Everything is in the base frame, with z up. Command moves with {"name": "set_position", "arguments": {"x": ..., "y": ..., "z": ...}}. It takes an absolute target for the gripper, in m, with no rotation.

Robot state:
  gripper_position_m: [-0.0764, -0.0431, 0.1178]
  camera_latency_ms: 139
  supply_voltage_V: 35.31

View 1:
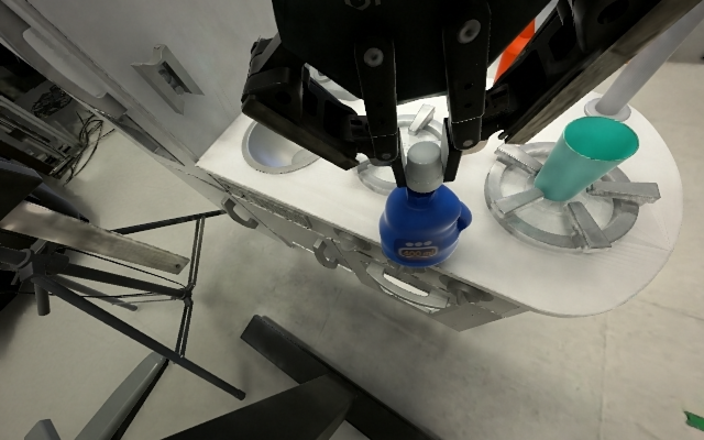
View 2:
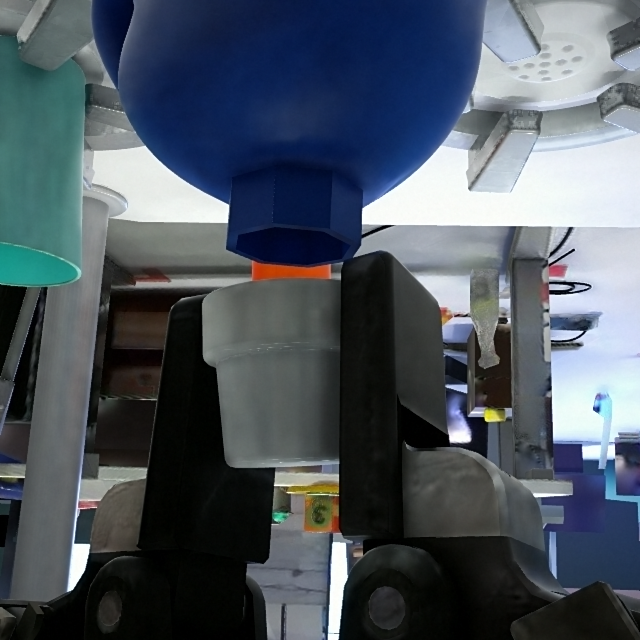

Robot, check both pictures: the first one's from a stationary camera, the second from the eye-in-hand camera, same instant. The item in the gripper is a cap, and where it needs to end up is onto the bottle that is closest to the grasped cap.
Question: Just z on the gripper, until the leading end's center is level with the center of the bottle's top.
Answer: {"name": "set_position", "arguments": {"x": -0.0764, "y": -0.0431, "z": 0.1113}}
